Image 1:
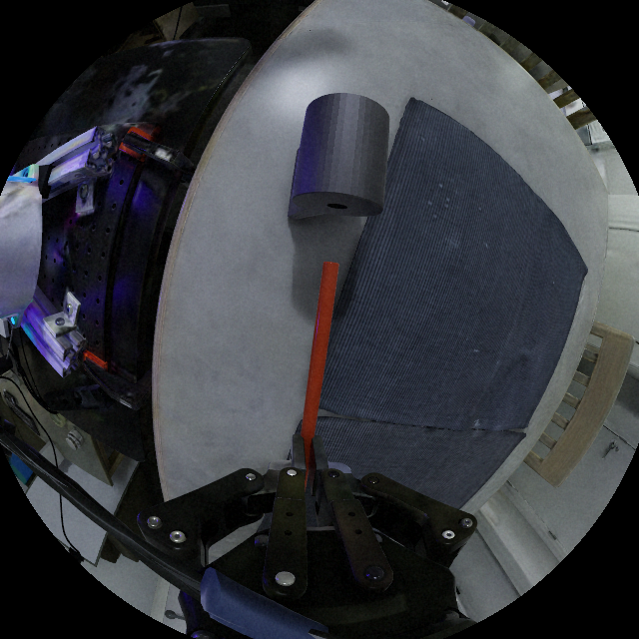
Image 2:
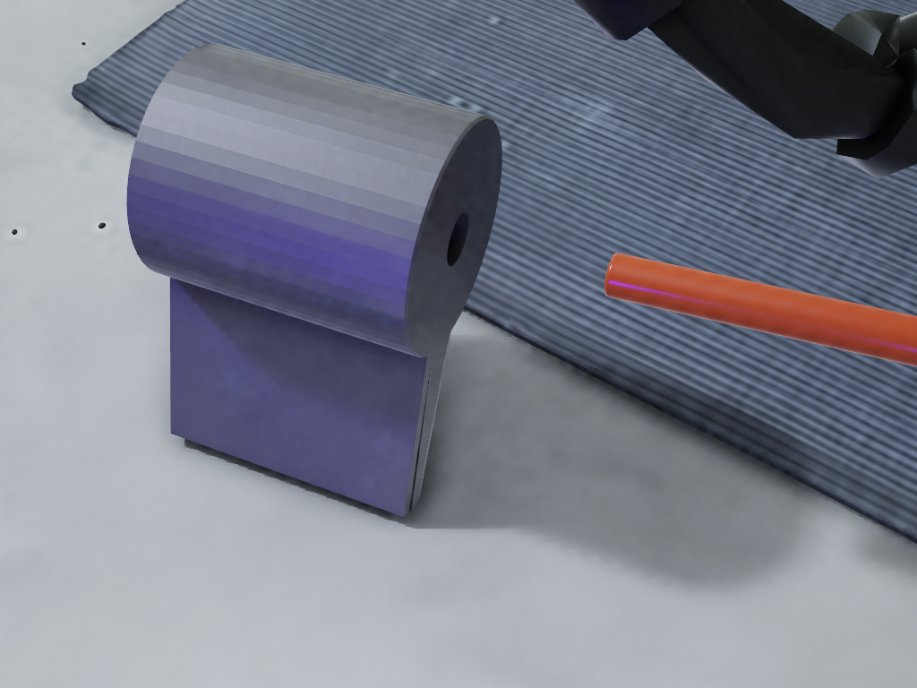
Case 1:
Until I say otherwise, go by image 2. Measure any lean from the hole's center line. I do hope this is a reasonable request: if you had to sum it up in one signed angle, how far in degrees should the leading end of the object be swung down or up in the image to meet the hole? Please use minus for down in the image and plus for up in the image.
+4°
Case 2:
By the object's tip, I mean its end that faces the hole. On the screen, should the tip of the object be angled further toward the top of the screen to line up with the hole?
Yes
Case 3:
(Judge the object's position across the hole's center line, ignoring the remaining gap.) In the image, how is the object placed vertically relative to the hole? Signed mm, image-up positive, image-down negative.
+1.8 mm
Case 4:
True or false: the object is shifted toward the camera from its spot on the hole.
True
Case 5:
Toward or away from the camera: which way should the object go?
Away from the camera
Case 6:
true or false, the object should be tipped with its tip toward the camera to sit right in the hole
true
